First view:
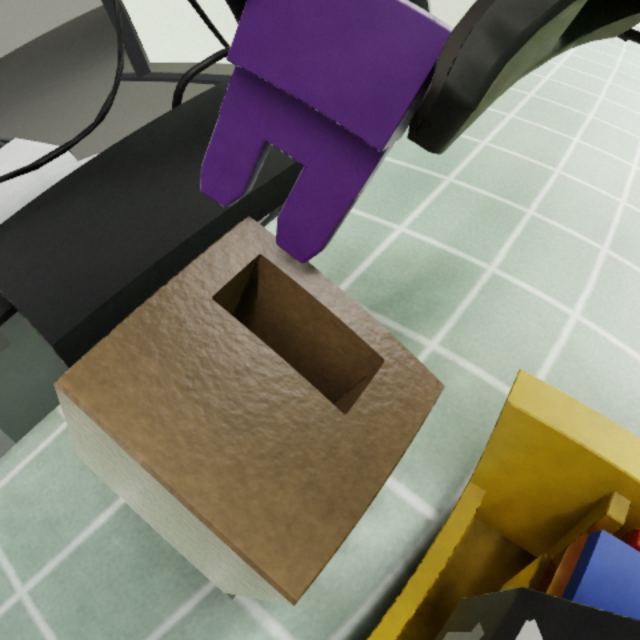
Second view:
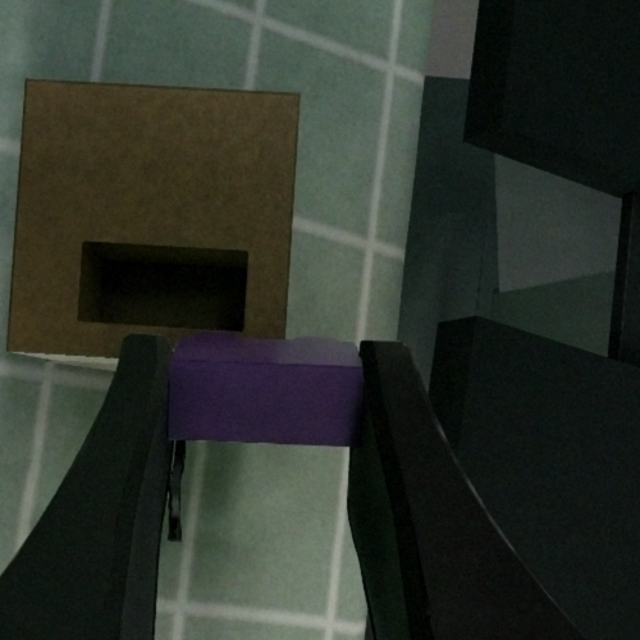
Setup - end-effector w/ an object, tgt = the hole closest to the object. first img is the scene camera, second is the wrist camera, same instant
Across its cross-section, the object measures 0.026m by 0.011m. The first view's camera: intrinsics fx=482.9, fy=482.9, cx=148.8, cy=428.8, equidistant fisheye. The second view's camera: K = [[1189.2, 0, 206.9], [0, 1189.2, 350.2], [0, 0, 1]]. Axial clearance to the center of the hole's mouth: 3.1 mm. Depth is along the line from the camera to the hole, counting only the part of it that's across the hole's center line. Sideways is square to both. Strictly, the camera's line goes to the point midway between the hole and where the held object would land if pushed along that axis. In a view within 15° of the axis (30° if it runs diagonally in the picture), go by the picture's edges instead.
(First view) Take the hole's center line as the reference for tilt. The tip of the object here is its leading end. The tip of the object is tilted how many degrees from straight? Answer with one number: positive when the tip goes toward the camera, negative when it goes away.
+12°
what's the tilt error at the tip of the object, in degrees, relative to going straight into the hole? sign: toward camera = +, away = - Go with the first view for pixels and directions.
+12°
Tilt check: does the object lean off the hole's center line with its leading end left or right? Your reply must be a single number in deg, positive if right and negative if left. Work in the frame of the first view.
-3
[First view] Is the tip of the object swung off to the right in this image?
No.
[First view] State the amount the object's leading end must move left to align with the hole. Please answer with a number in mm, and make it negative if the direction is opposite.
-15.8
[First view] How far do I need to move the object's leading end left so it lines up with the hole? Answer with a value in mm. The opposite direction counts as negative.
-15.8
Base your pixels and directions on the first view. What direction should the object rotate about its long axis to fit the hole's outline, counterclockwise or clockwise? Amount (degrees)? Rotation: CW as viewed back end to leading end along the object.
Clockwise, 1°
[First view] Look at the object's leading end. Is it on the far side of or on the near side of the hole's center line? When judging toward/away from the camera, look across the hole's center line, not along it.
Far side
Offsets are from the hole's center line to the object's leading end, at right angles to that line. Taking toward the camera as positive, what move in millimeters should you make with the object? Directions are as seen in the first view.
13.5 mm
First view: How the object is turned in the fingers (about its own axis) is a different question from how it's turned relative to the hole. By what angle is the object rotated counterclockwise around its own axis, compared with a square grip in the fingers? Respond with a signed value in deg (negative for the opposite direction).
-1
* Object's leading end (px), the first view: x=254, y=223
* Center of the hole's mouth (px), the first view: x=302, y=328
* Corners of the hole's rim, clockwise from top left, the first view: x=210, y=297, x=260, y=253, x=385, y=360, x=345, y=415
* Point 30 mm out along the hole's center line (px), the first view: x=383, y=213
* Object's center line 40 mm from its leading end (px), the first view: x=351, y=23
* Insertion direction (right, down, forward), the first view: [-0.06, 0.28, 0.96]
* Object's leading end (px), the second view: x=265, y=345
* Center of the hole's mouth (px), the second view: x=162, y=286
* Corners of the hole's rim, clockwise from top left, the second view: x=82, y=240, x=248, y=250, x=243, y=331, x=76, y=321
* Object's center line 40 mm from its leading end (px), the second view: x=265, y=392
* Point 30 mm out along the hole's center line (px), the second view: x=146, y=267
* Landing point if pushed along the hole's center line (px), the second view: x=265, y=345
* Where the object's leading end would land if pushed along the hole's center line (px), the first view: x=250, y=234
